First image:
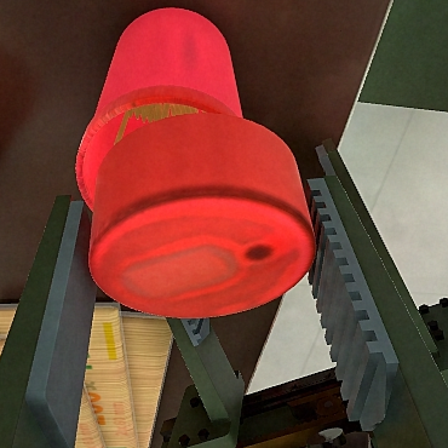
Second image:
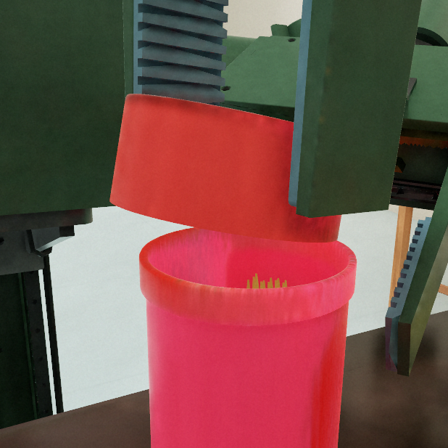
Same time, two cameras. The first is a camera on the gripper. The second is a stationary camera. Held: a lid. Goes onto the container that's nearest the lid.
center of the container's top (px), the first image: (167, 178)
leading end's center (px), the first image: (198, 189)
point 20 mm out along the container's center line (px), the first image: (164, 229)
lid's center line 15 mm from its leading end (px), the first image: (202, 238)
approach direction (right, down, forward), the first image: [-0.05, -0.55, 0.84]
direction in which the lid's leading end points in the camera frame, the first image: [-0.08, -0.70, 0.70]
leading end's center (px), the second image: (228, 218)
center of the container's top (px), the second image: (251, 251)
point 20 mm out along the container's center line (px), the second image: (253, 162)
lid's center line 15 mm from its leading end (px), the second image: (239, 152)
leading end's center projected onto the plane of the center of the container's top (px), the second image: (228, 242)
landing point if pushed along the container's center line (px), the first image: (198, 176)
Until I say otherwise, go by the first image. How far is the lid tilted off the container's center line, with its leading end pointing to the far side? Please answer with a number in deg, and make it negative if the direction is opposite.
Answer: -11.7
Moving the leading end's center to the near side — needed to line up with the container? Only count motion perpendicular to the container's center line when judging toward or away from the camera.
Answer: no
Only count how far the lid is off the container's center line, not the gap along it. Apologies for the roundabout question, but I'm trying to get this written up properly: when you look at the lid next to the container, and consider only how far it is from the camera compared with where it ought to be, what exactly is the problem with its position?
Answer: It's too close to the camera
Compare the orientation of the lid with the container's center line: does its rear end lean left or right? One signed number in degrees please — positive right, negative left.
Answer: +2.3
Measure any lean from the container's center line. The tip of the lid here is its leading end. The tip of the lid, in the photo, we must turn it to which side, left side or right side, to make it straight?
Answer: right
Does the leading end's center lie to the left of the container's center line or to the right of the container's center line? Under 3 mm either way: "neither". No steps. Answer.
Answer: right
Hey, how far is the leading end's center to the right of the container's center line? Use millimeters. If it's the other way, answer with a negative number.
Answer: +8
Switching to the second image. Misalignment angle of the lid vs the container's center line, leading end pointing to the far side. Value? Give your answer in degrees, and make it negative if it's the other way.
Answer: -8.5
